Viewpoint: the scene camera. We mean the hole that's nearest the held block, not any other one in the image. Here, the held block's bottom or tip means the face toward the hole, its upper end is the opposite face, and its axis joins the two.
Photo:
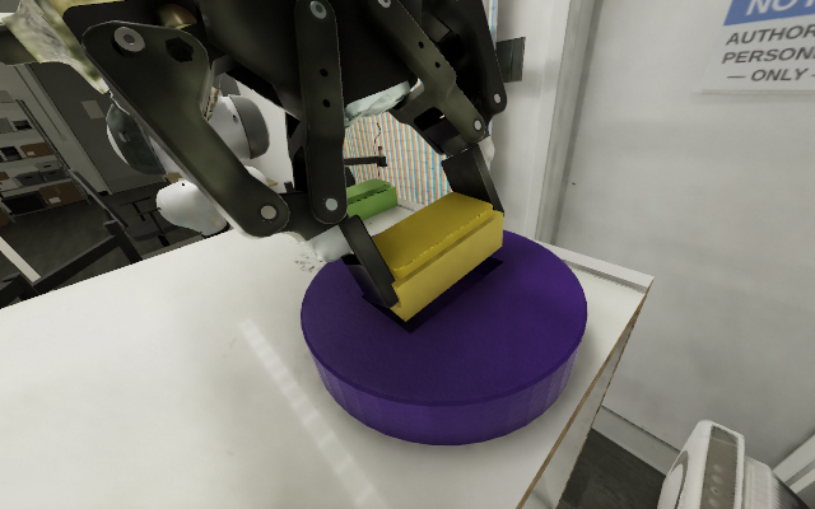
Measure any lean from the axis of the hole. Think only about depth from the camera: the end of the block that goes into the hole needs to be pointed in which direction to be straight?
Toward the camera

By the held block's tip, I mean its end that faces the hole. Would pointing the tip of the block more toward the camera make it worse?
No

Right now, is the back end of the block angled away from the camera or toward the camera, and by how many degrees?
Toward the camera, 7 degrees

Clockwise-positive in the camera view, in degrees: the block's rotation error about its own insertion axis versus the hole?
3°

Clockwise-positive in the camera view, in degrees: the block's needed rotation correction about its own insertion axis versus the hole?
-3°

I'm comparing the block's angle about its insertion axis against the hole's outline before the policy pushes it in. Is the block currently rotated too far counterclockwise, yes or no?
No.

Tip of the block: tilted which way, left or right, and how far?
3° to the right

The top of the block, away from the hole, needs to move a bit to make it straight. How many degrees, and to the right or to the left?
3° to the right
